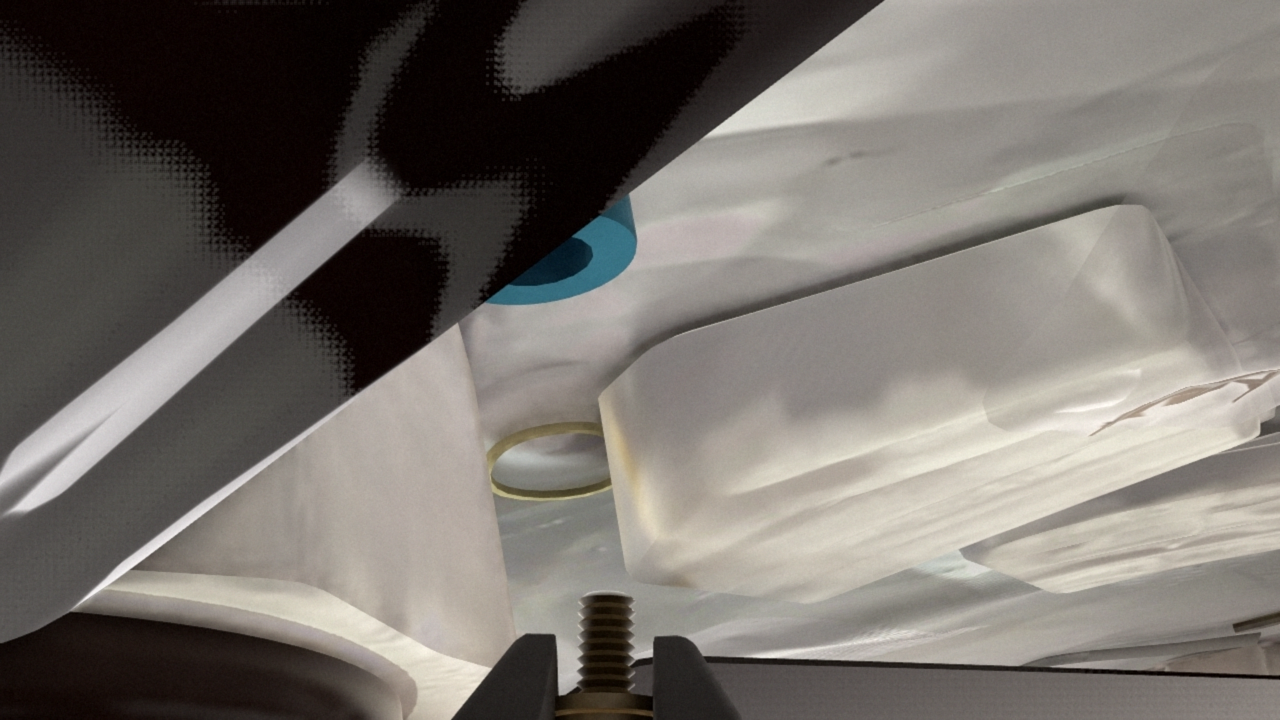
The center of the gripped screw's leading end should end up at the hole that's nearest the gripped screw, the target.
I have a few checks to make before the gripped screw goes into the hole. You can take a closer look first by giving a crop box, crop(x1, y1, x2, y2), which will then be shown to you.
crop(250, 30, 940, 720)
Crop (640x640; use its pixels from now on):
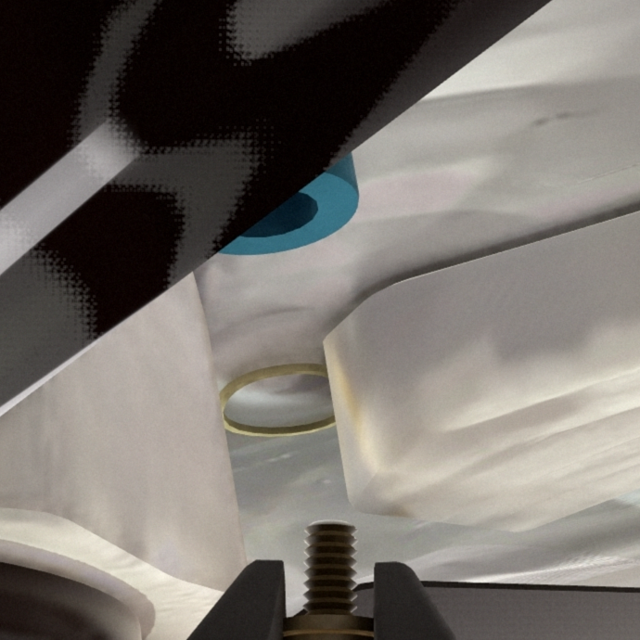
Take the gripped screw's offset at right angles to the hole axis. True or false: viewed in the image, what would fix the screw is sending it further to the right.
False
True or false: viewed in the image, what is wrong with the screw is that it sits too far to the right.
True
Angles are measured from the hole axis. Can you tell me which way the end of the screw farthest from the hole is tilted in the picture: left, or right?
Left
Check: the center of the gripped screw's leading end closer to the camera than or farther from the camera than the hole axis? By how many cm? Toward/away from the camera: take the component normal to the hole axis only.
farther, 0.61 cm
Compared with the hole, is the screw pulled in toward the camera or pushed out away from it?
Pushed out
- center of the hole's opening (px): x=267, y=214
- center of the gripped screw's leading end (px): x=331, y=524
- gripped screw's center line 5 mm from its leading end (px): x=330, y=578
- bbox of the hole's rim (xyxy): [217, 189, 317, 237]
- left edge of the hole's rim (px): x=216, y=222
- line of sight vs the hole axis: 63 degrees
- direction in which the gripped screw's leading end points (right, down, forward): [0.00, -0.92, 0.38]
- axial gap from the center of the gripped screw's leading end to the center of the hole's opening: 2.96 cm
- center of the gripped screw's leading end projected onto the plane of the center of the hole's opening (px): x=286, y=239
